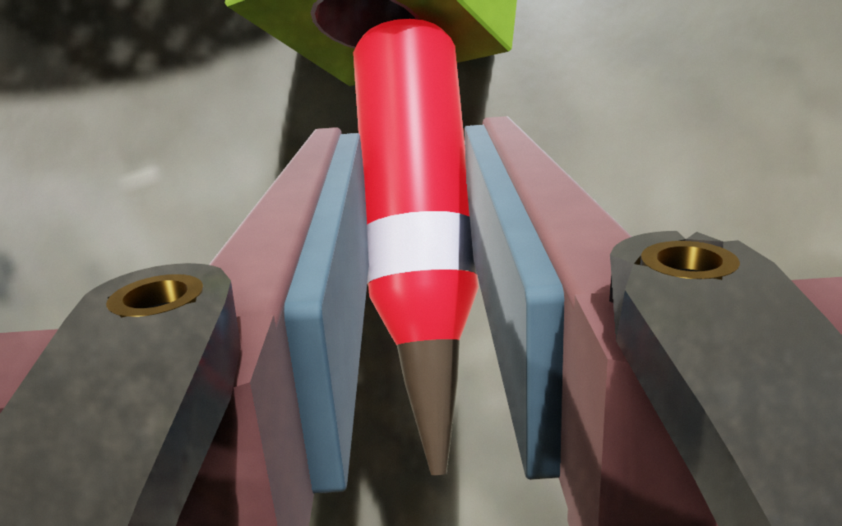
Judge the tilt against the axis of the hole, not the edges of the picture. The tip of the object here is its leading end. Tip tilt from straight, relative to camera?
2° away from the camera.
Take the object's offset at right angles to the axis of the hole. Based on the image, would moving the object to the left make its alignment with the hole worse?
No
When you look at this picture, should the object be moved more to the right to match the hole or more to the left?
left
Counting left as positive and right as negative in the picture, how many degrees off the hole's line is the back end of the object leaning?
-11°
